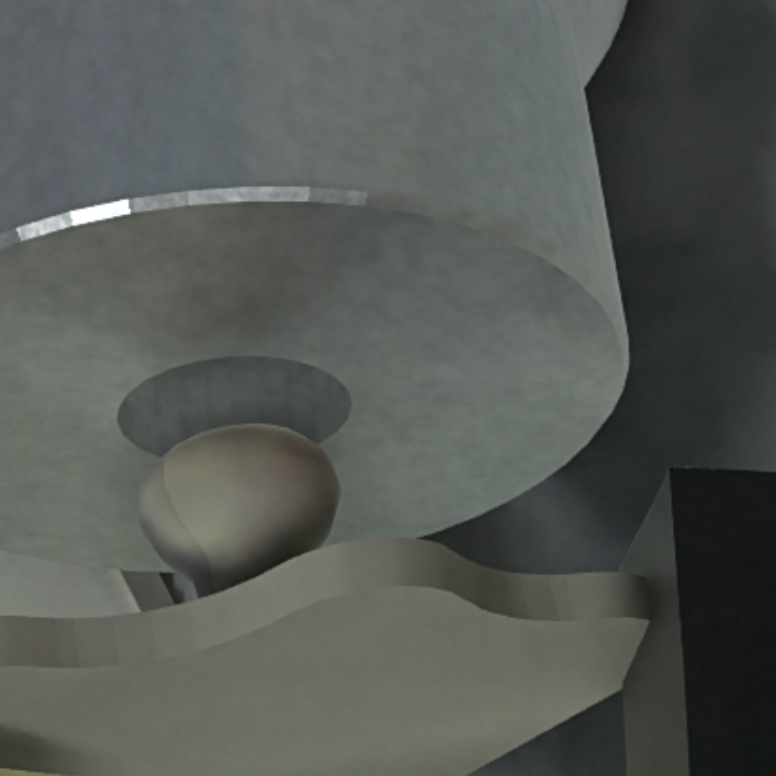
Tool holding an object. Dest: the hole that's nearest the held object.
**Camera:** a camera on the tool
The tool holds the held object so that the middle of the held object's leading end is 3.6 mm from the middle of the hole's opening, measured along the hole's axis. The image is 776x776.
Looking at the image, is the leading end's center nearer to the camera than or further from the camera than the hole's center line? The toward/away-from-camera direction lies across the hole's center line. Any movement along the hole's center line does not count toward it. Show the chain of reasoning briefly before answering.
Leading end at (231, 449), hole at (235, 413)
Gap along the axis ≈ 3.6 mm
Pushed straight in, it lands at (228, 398)
Its miss has a component of 14.8 px nearer to the camera
Scale that way ≈ 7.26 px/mm
Offset = 14.8 / 7.26 = 2.0 mm
Answer: Nearer
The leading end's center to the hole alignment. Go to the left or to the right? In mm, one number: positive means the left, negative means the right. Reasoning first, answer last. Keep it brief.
Leading end at (231, 449), hole at (235, 413)
Gap along the axis ≈ 3.6 mm
Pushed straight in, it lands at (228, 398)
Its miss has a component of 6.0 px to the left
Scale that way ≈ 15.66 px/mm
Offset = 6.0 / 15.66 = 0.4 mm
Answer: -0.4
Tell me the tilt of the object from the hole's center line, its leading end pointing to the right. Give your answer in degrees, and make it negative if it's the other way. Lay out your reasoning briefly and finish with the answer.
Leading end at (231, 449)
10 mm back along its center line: (255, 595)
If it were straight, that would be at (240, 599)
The difference has a component of 15.7 px to the right
At about 16.65 px/mm, that's 15.7 / 16.65 = 0.9 mm
Its rear end leans asin(0.9 / 10) = 5° that way, so its leading end points to the left
Answer: -5
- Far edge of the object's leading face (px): (233, 488)
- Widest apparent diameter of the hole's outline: 236 px
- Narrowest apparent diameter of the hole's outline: 109 px
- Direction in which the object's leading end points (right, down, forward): [-0.18, -0.80, 0.57]
